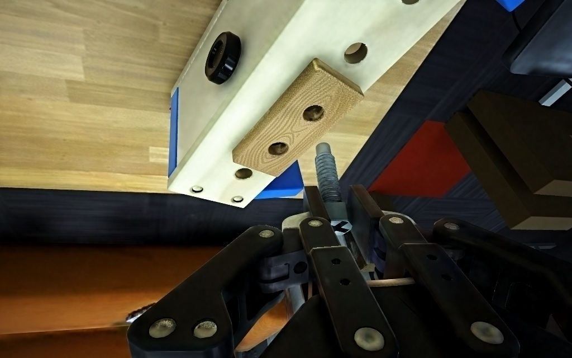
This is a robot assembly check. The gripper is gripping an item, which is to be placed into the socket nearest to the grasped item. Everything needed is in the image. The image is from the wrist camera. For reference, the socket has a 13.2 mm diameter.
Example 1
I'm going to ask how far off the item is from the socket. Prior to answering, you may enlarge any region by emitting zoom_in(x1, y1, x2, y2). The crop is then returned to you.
zoom_in(260, 90, 390, 220)
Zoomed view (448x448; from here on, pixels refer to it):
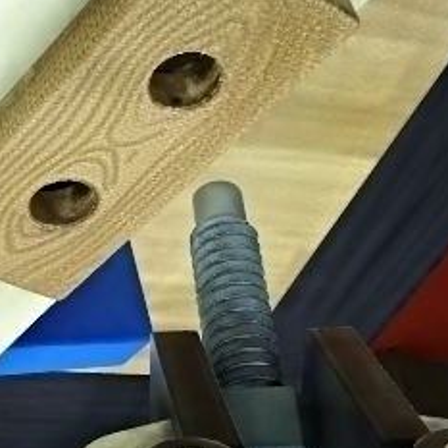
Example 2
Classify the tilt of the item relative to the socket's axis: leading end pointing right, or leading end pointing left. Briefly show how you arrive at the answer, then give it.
Leading end at (216, 195)
30 mm back along its center line: (240, 345)
If it were straight, that would be at (263, 340)
The difference has a component of 23.9 px left
At about 6.6 px/mm, that's 23.9 / 6.6 = 3.6 mm
Its tail end leans asin(3.6 / 30) = 7° that way, so its leading end points right
Answer: right
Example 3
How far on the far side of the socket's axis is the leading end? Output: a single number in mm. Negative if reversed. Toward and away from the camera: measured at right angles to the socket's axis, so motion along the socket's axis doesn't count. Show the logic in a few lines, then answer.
Leading end at (216, 195), socket at (185, 82)
Gap along the axis ≈ 25.7 mm
Pushed straight in, it lands at (182, 90)
Its miss has a component of 7.2 px to the far side
Scale that way ≈ 3.98 px/mm
Offset = 7.2 / 3.98 = 1.8 mm
Answer: 1.8
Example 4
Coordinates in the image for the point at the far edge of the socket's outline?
(193, 106)
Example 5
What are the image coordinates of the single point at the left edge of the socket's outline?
(150, 94)
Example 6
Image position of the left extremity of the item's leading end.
(192, 201)
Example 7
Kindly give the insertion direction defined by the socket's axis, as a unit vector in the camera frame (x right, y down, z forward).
[-0.17, -0.79, 0.58]
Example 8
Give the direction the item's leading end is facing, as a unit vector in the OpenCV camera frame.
[-0.06, -0.82, 0.57]
